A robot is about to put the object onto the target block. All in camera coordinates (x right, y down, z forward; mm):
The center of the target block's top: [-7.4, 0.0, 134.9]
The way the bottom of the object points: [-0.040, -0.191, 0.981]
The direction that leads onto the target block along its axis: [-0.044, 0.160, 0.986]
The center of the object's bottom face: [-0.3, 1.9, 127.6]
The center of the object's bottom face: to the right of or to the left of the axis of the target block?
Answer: right

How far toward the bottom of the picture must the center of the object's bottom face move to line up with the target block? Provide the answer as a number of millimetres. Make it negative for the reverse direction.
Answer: -3

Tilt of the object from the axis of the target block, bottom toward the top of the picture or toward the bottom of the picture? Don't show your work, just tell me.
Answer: up

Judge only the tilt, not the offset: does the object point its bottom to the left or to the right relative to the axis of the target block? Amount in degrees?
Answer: 0°
